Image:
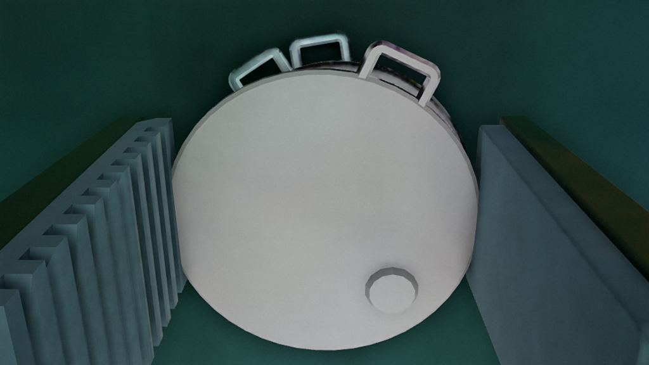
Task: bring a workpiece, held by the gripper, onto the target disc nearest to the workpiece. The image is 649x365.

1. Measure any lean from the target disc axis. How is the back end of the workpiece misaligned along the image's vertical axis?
Tilted down
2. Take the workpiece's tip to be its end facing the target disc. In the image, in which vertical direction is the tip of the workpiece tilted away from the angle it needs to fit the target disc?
Up
